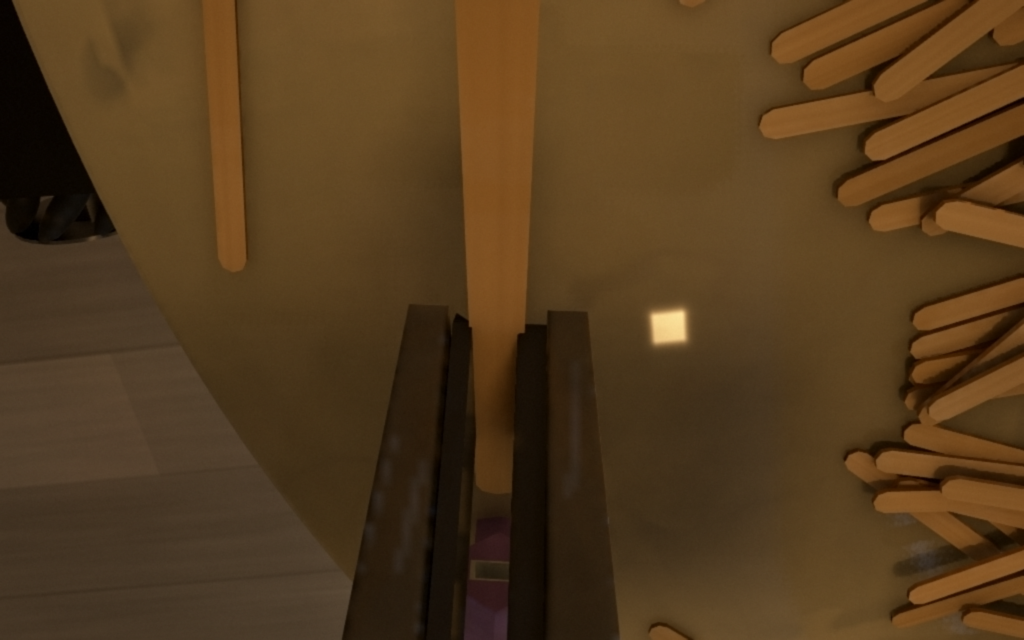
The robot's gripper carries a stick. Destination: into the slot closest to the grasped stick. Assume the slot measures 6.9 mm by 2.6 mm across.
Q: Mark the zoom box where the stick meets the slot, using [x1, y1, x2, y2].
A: [310, 300, 640, 630]
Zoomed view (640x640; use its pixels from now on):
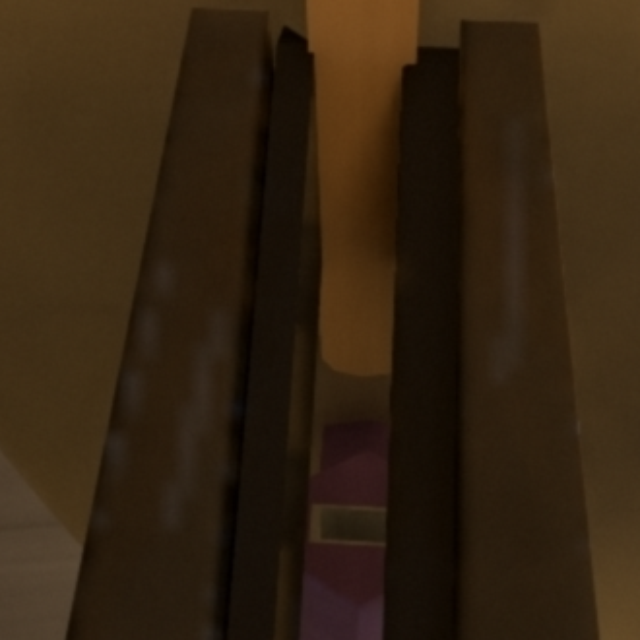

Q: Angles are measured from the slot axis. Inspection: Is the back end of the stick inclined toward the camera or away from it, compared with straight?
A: The back end is inclined 5° toward the camera.

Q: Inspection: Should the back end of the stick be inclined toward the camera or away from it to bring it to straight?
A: The back end should be inclined 5° away from the camera.

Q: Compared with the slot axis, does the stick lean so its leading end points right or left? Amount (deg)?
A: 1° right

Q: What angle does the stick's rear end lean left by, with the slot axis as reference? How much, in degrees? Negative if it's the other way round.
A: +1

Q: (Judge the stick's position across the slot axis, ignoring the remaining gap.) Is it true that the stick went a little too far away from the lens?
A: Yes

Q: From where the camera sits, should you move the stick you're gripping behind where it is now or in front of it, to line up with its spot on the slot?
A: In front

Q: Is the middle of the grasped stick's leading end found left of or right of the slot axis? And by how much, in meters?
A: 0.0006 m left

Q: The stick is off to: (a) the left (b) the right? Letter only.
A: a
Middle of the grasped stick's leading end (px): [362, 368]
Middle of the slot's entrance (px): [363, 525]
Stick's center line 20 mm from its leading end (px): [362, 235]
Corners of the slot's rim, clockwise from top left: [320, 507], [408, 512], [406, 544], [318, 539]
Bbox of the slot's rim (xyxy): [318, 507, 408, 544]
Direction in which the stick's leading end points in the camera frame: [-0.01, 0.56, 0.83]
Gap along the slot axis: 0.0200 m
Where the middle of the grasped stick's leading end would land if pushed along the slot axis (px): [357, 490]
